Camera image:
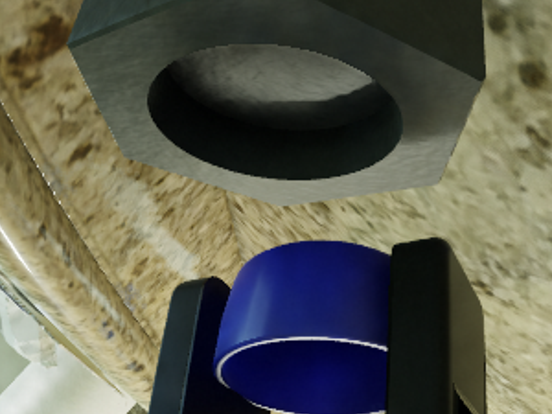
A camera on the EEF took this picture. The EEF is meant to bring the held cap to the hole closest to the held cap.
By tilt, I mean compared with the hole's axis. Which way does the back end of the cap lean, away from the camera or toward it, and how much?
Toward the camera, 14 degrees.

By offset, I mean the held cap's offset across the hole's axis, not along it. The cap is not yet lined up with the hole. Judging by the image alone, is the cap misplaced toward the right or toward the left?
Toward the right

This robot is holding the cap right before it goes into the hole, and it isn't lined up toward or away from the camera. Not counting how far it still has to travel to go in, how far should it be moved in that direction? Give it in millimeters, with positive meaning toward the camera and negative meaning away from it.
+15.0 mm
